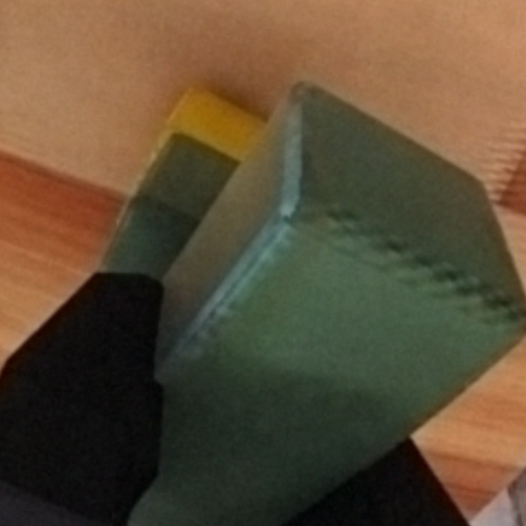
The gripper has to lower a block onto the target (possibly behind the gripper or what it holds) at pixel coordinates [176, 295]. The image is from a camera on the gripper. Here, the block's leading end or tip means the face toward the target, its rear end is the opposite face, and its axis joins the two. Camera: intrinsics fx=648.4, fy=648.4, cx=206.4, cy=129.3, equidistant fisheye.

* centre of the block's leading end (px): [233, 335]
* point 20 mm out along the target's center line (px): [146, 375]
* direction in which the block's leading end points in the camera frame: [0.13, -0.45, 0.88]
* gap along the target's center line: 8 mm
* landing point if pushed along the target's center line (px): [240, 305]
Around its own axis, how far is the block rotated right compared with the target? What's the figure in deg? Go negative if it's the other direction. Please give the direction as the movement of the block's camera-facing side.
8
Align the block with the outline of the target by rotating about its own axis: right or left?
left
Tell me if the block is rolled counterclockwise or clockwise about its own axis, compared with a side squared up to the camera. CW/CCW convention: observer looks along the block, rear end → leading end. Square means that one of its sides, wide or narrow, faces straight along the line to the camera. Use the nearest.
clockwise
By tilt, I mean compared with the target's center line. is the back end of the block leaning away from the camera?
yes
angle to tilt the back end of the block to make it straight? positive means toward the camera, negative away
+3°
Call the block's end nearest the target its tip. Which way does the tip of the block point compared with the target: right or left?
Left
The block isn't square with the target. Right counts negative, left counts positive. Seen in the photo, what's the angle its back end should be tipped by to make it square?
4°
